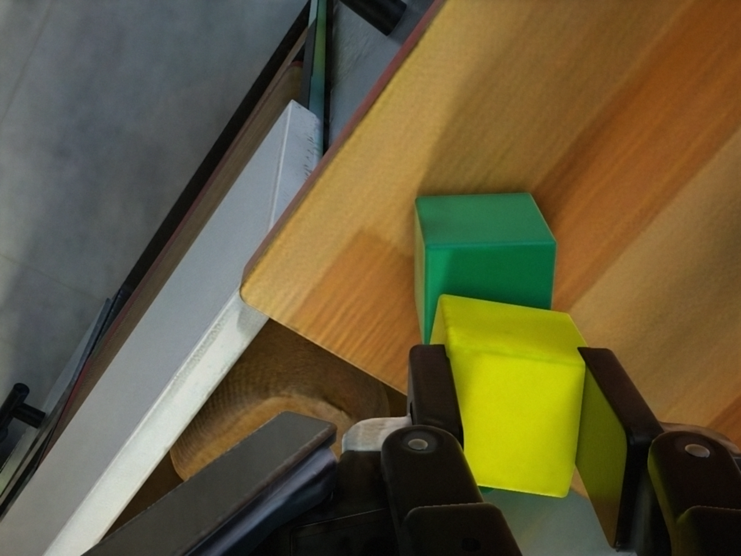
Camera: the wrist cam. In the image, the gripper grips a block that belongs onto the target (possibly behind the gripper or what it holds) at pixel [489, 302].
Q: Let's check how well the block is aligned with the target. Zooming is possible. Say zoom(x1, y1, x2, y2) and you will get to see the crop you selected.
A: zoom(310, 150, 620, 460)
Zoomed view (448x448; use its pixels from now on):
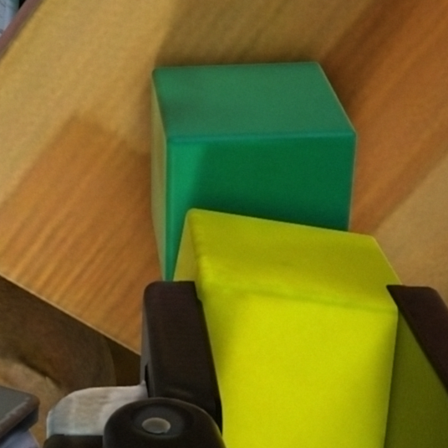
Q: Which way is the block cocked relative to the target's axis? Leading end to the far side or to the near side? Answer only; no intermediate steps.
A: Far side
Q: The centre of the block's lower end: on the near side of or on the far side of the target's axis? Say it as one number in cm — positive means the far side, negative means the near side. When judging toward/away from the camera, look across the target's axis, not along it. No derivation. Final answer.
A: +1.07
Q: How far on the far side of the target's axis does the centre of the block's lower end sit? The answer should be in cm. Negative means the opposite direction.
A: +1.07
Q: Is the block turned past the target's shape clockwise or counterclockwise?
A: clockwise
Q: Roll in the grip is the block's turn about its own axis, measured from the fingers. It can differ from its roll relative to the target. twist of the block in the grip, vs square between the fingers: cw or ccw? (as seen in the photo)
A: cw
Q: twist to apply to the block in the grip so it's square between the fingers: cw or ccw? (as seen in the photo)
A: ccw
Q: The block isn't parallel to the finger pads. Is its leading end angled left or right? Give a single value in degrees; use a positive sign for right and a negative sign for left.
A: +0.1
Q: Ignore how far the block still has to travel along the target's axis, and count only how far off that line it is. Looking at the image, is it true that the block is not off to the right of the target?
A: Yes
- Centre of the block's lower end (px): [262, 307]
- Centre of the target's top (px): [259, 219]
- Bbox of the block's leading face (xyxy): [153, 205, 375, 404]
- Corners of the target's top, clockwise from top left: [168, 140], [358, 133], [344, 293], [166, 301]
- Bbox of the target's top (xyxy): [166, 133, 358, 301]
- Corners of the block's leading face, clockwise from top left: [187, 205], [375, 234], [333, 404], [153, 377]
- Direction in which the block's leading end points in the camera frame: [0.01, -0.31, 0.95]
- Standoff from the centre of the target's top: 0.77 cm
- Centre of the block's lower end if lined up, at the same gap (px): [267, 244]
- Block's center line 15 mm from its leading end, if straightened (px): [279, 364]
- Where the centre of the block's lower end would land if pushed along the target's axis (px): [254, 280]
